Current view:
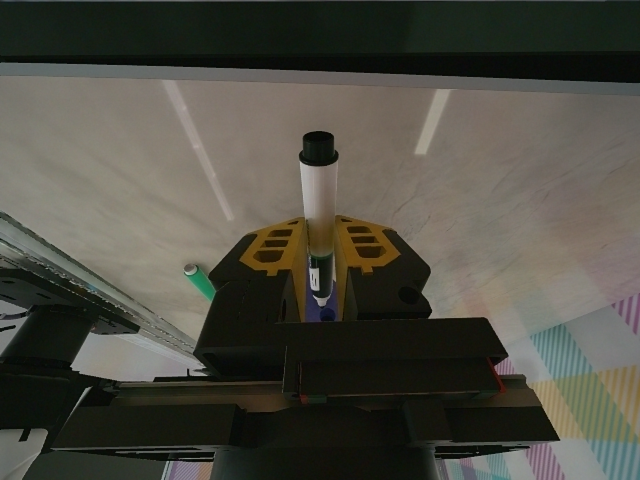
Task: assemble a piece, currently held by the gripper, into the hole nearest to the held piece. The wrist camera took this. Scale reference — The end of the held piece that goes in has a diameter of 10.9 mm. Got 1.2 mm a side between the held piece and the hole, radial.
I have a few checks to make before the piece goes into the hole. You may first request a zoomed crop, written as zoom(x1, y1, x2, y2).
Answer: zoom(280, 240, 380, 340)
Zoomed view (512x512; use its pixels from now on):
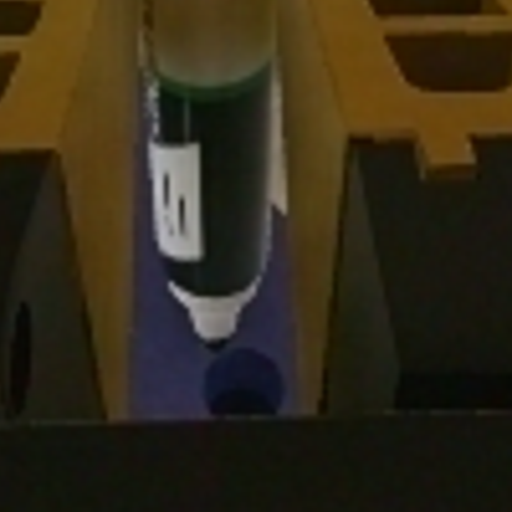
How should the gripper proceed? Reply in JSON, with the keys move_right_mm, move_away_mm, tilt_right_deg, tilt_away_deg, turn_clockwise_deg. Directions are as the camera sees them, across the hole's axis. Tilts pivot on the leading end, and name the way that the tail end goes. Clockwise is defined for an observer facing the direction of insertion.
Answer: {"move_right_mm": 4.7, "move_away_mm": -3.2, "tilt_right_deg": 2, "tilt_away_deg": -8, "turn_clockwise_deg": 0}
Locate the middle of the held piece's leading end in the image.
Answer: [215, 347]
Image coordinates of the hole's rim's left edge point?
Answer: [202, 385]
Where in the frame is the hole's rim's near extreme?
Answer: [241, 430]
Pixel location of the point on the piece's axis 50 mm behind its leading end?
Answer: [211, 143]
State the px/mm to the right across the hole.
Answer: 6.3
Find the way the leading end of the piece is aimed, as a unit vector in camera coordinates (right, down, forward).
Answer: [0.02, 0.72, 0.69]
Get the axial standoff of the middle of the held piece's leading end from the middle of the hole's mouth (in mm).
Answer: 8 mm
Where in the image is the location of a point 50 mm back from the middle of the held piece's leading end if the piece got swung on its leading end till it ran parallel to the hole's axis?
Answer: [218, 192]
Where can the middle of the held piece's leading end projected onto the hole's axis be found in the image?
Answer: [244, 369]
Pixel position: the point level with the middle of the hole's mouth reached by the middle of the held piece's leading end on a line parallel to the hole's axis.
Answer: [215, 366]
